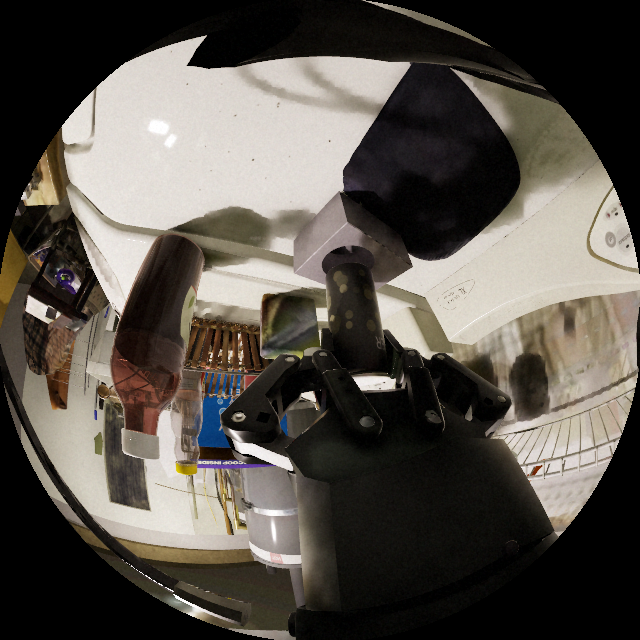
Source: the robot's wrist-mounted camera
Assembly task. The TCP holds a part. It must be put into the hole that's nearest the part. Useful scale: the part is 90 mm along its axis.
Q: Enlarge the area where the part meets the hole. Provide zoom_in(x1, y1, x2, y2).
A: zoom_in(240, 220, 440, 420)
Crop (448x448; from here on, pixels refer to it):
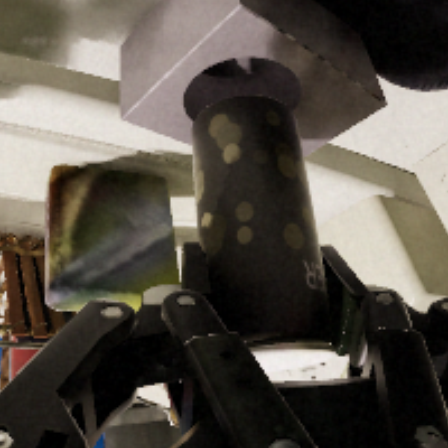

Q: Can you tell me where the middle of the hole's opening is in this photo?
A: [243, 99]

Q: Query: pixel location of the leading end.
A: [243, 125]

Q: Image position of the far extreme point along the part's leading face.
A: [248, 152]

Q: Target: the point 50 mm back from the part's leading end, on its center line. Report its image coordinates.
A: [261, 246]

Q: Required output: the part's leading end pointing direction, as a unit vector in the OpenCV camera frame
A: [-0.07, -0.91, 0.41]

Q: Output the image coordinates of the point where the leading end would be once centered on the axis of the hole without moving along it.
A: [245, 113]

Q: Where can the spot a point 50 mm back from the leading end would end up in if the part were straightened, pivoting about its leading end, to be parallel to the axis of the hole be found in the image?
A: [263, 245]

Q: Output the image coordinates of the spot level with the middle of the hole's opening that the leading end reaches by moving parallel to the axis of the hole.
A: [240, 110]

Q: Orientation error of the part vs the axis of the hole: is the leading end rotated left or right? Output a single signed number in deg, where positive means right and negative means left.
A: +1

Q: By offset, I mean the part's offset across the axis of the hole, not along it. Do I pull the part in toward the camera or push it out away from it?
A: Pull it in toward the camera, 6.9 mm.

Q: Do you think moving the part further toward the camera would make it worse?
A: No

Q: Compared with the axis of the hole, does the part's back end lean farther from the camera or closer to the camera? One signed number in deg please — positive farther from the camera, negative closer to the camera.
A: +1

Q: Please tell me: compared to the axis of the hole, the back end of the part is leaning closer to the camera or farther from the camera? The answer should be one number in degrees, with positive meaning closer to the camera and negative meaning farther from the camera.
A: -1
